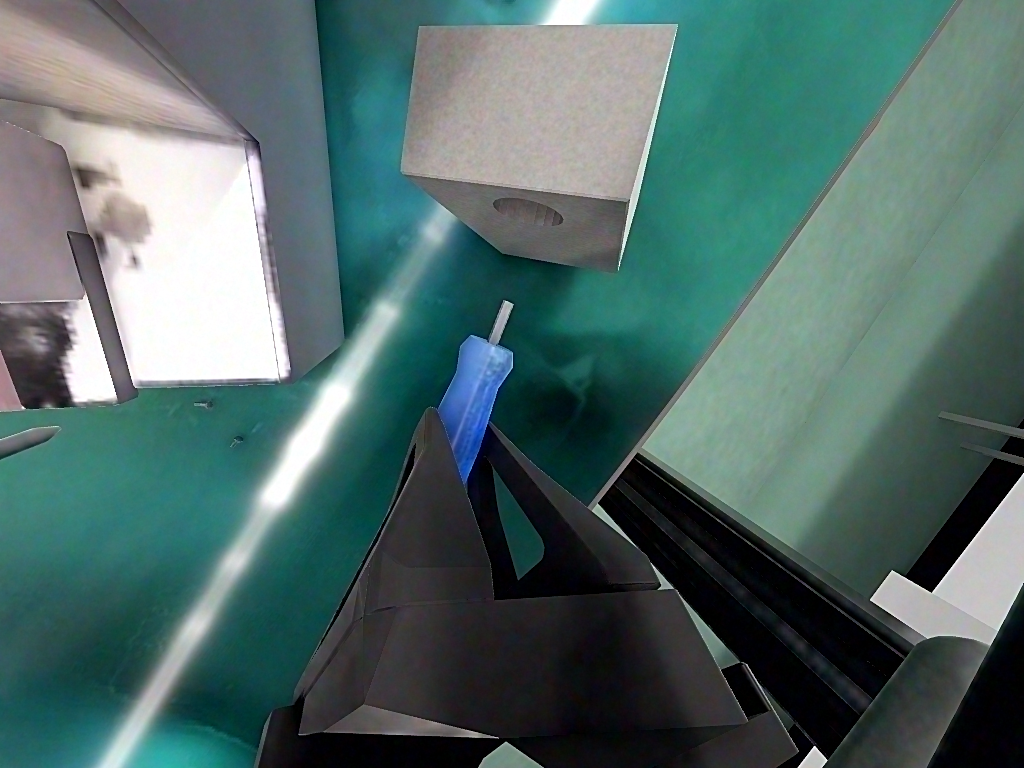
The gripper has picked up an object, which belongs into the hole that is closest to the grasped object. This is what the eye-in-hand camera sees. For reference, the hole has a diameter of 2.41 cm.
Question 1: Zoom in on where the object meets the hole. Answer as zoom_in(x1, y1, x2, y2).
zoom_in(300, 120, 650, 470)
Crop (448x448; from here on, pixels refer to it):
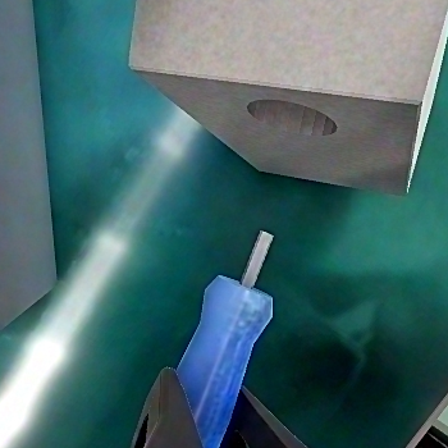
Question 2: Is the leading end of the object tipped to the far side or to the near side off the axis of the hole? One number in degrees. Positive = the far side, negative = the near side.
0.9
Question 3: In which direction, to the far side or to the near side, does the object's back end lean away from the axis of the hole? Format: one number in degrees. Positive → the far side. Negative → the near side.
-0.9
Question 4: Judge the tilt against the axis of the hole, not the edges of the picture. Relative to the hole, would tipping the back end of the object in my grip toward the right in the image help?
Yes
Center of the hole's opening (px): [292, 119]
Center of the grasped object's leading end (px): [267, 233]
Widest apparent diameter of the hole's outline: 92 px
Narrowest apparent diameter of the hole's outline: 29 px
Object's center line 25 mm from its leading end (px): [234, 315]
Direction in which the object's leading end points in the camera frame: [0.38, -0.91, -0.18]
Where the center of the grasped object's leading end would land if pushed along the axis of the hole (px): [291, 119]
